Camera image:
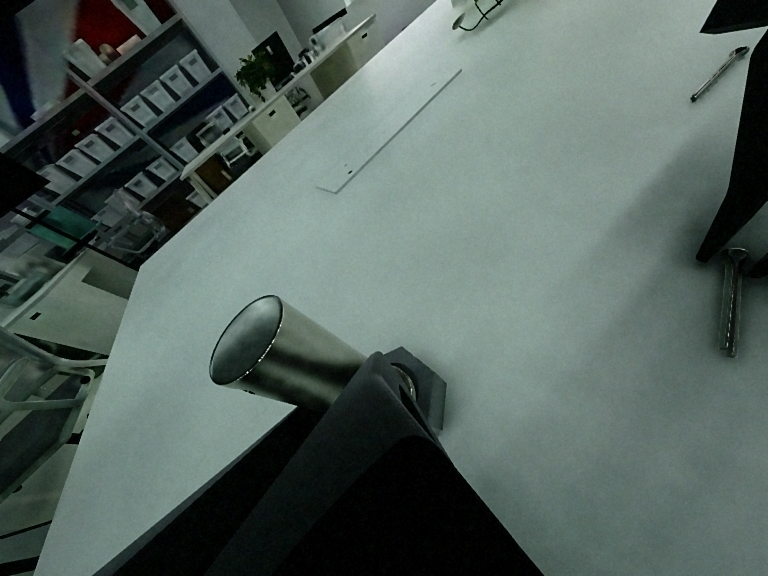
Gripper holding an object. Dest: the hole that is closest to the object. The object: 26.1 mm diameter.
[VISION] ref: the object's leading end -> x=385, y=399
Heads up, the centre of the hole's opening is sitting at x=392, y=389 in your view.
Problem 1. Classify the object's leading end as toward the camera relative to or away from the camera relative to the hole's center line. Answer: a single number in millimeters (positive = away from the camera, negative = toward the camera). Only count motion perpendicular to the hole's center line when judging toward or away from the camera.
-9
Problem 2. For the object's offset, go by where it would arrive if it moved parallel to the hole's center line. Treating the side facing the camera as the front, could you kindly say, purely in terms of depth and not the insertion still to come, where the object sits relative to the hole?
In front of it
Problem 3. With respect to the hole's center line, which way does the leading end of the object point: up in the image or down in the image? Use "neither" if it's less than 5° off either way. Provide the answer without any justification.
neither
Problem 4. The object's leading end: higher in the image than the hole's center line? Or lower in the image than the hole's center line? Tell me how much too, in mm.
5 mm lower
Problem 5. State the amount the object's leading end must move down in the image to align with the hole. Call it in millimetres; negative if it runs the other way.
-5
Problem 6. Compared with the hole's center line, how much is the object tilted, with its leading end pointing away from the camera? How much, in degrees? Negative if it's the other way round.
-1.2
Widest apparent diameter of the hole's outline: 58 px
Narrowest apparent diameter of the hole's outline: 49 px
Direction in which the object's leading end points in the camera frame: [0.45, 0.55, 0.70]
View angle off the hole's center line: 27.1°
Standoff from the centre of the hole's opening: 21 mm
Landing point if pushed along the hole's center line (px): x=405, y=407
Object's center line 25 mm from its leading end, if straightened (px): x=351, y=386
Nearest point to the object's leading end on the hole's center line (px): x=372, y=379
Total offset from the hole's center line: 10 mm
